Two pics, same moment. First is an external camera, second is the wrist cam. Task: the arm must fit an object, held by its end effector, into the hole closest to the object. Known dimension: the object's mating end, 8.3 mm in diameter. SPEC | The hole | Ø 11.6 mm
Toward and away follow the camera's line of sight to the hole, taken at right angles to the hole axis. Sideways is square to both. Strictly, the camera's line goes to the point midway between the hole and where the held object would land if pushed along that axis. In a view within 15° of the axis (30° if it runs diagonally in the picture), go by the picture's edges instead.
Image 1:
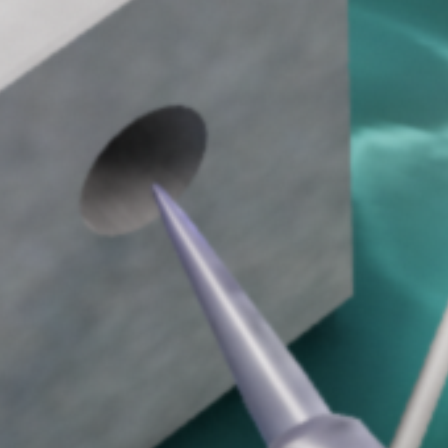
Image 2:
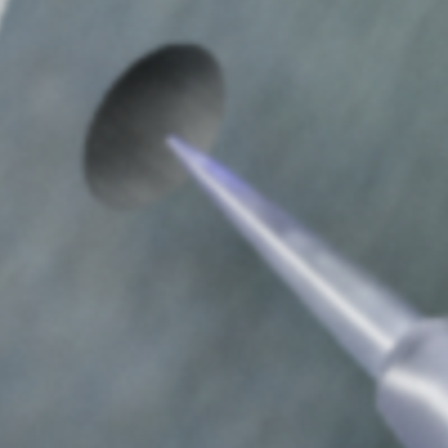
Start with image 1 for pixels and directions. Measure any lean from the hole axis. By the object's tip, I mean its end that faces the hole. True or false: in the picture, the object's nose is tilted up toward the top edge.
True
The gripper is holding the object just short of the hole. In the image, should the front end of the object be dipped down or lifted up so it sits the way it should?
down
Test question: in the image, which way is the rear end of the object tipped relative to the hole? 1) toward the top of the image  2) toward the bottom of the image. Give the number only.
2
